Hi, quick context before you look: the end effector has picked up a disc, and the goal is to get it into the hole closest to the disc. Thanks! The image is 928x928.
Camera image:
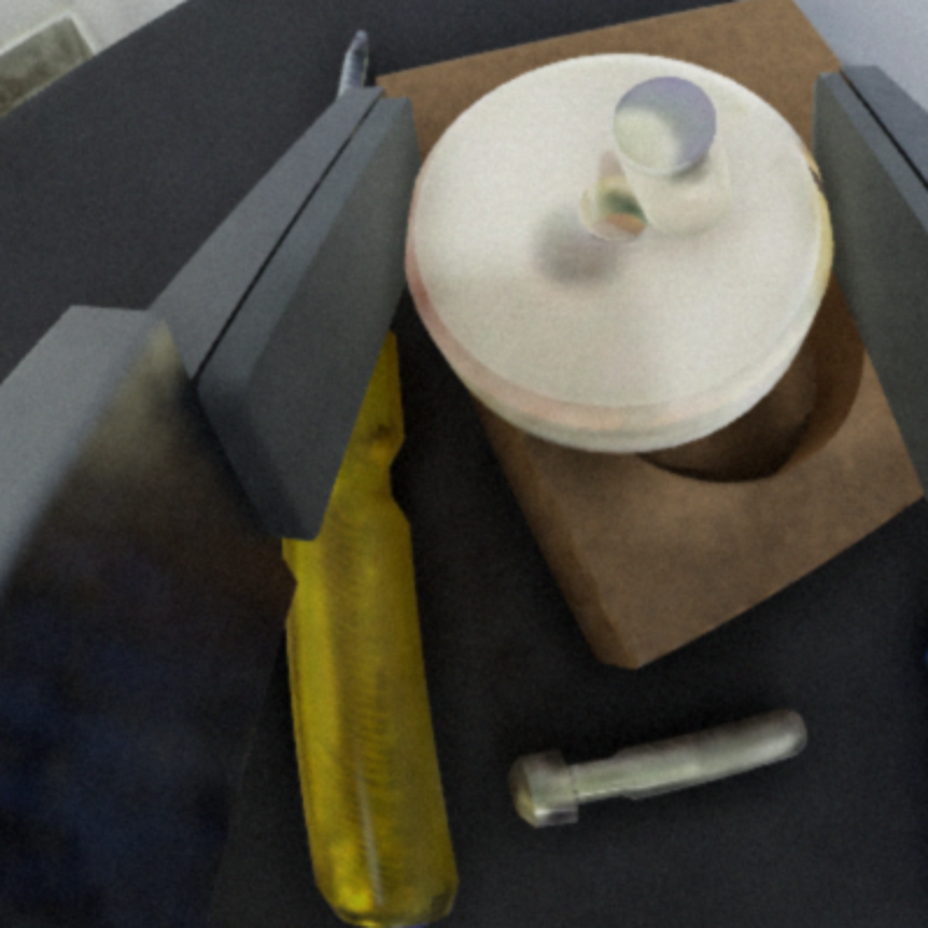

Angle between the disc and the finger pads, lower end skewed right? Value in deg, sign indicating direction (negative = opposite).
0
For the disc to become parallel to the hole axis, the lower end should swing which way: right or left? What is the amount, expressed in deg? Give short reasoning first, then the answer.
Lower end at (620, 267)
20 mm back along its center line: (613, 158)
If it were straight, that would be at (671, 162)
The difference has a component of 57.0 px left
At about 11.67 px/mm, that's 57.0 / 11.67 = 4.9 mm
Its top leans asin(4.9 / 20) = 14° that way, so its lower end points right
Answer: Left, 14 degrees
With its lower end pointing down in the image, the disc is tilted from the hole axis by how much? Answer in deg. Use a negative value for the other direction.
0
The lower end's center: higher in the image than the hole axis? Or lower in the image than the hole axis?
Lower
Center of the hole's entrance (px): (718, 322)
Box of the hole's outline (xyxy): [554, 184, 863, 483]
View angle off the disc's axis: 27 degrees
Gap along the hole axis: 16.4 mm
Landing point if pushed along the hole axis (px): (591, 324)
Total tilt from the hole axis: 14 degrees
